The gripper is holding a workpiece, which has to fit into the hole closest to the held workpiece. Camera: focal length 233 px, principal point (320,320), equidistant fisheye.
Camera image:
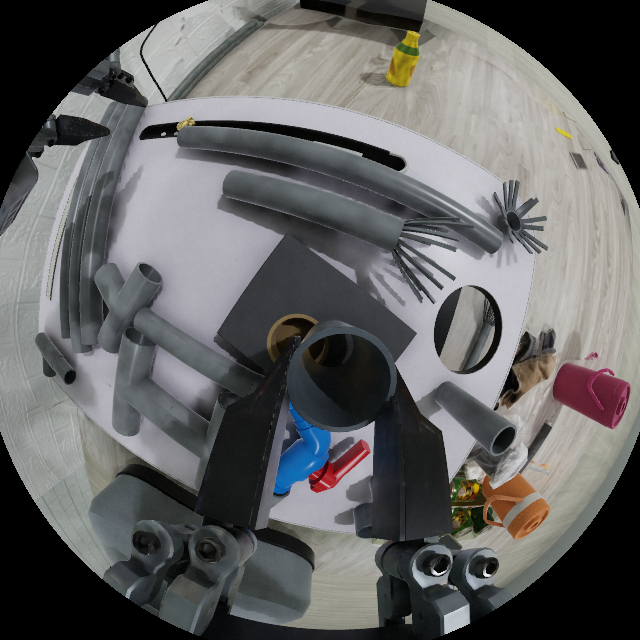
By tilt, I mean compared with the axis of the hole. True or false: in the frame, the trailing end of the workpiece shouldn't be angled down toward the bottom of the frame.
False
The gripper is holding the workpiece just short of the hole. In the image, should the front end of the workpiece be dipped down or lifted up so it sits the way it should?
up
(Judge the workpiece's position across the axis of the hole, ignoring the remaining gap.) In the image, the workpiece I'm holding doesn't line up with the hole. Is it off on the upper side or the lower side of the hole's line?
upper
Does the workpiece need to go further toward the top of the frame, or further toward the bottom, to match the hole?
Further toward the bottom
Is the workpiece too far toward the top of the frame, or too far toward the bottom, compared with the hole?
Too far toward the top
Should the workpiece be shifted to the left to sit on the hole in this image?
Yes
